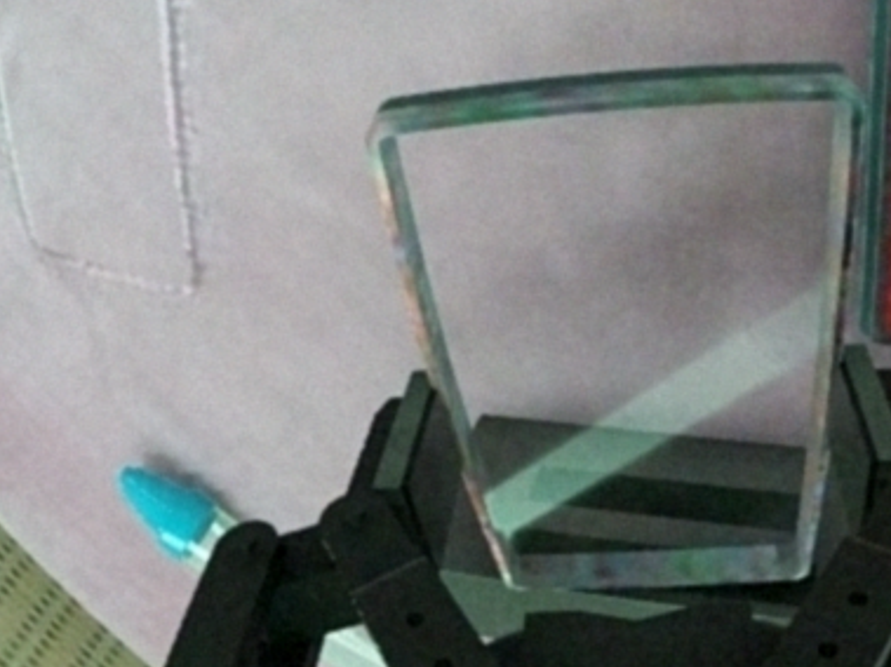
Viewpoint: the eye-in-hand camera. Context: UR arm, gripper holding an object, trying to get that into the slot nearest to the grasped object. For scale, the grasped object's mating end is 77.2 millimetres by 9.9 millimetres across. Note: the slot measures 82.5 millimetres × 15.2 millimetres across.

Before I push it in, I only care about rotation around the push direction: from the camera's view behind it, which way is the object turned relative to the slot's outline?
Counterclockwise
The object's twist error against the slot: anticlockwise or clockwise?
The twist error is anticlockwise.
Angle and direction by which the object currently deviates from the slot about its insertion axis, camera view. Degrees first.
12.5° counterclockwise
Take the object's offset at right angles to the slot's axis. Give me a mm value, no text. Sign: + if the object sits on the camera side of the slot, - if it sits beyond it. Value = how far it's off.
4
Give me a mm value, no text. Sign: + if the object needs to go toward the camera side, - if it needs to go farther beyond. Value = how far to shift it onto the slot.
-4
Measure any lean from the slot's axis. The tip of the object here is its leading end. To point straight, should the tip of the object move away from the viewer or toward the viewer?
toward
